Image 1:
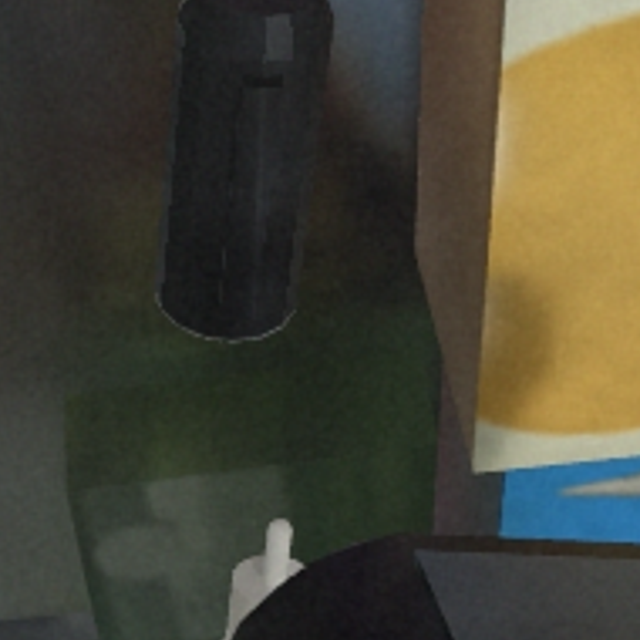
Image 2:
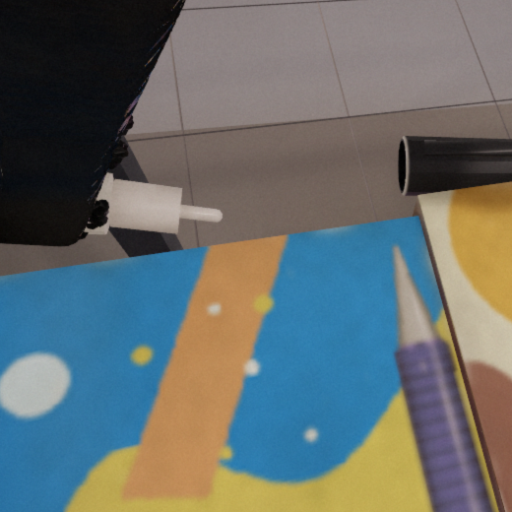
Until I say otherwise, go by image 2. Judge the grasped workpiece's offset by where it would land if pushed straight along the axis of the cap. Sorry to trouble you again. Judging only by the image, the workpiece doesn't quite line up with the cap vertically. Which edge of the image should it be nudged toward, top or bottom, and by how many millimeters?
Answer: Top, 8.5 mm

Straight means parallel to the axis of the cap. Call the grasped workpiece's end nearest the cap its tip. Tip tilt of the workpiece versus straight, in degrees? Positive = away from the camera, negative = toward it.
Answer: +12°

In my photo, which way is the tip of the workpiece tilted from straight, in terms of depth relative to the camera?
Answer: Away from the camera

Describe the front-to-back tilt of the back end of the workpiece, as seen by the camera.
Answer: Leaning toward the camera

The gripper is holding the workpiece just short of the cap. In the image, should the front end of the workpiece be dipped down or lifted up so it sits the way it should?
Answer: up

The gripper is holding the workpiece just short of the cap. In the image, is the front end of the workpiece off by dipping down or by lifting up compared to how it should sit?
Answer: down

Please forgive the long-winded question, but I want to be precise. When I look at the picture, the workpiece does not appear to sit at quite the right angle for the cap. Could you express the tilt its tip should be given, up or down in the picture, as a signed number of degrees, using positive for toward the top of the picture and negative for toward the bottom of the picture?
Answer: +8°
